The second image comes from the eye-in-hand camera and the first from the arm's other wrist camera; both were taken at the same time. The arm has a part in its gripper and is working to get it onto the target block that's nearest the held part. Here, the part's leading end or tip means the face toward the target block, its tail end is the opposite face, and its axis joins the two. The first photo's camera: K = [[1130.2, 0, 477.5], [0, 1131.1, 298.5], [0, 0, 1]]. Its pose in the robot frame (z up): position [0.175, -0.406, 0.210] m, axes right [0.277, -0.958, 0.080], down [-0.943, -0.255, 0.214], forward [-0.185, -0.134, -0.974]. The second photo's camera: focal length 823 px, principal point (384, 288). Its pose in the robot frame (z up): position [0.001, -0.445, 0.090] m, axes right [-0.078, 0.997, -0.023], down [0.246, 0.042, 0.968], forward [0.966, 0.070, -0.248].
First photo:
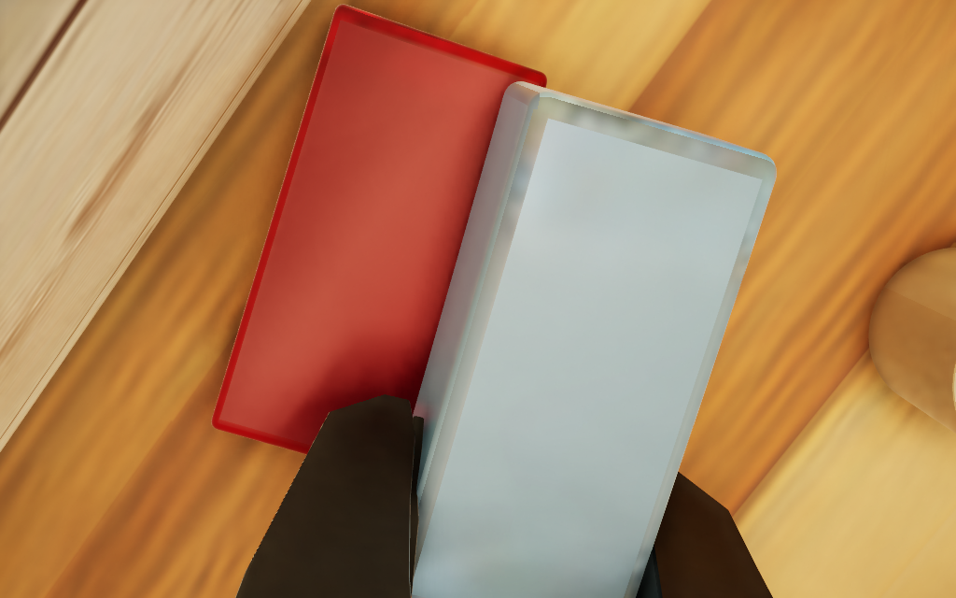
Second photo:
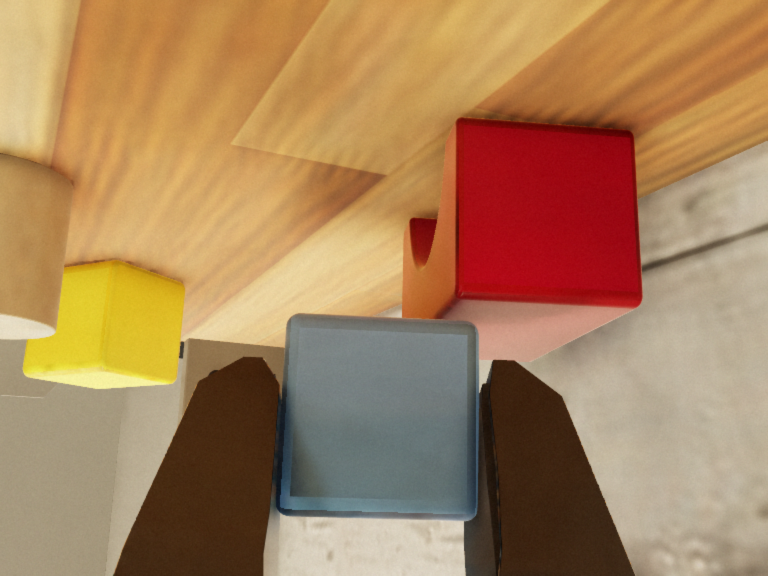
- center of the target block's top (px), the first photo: (375, 258)
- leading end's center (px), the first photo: (544, 326)
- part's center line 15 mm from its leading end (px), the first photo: (562, 356)
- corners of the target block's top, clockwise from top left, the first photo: (333, 3), (552, 78), (413, 489), (205, 430)
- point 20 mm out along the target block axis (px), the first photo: (373, 288)
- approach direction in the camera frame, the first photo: [-0.08, -0.21, 0.97]
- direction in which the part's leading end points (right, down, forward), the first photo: [-0.09, -0.22, 0.97]
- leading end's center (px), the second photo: (372, 350)
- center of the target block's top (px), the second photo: (501, 337)
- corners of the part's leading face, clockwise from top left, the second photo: (286, 309), (480, 318), (428, 378), (298, 372)
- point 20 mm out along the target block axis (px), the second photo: (502, 447)
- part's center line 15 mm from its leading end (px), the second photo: (369, 435)
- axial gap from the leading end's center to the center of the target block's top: 4 mm
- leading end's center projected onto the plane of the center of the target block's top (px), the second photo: (372, 330)
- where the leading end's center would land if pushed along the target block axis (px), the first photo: (540, 319)

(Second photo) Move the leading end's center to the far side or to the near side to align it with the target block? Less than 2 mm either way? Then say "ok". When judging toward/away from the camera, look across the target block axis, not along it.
far side

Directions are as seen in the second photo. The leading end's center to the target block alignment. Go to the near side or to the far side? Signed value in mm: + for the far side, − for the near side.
6

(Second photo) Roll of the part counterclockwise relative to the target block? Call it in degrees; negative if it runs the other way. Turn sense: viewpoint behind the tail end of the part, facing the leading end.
3

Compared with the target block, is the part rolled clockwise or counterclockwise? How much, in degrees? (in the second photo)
3° counterclockwise

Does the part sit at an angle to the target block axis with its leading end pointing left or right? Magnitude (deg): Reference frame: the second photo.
0°

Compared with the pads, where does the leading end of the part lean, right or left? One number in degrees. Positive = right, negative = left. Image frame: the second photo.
0

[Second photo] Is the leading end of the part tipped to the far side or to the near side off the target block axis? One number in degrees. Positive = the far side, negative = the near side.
0

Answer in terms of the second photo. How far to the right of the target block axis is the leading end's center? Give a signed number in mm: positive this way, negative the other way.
-23

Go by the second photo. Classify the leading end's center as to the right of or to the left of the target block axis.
left

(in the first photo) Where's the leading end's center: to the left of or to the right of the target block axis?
right

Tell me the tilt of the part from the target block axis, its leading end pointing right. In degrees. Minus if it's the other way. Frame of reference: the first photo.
0
